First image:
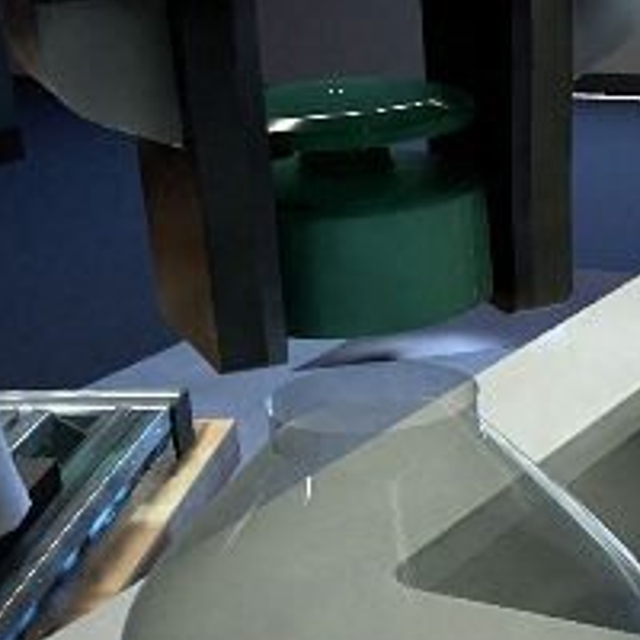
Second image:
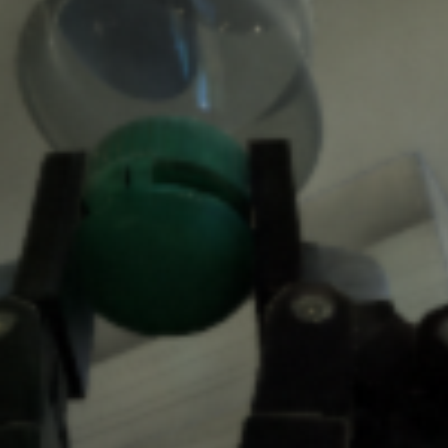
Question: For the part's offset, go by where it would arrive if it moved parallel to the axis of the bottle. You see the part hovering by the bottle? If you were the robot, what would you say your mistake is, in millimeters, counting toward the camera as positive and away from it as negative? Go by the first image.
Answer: -5.5 mm

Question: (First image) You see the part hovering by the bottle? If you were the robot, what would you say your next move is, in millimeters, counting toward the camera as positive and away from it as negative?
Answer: +5.5 mm

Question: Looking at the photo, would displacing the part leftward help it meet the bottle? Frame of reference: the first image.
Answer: No
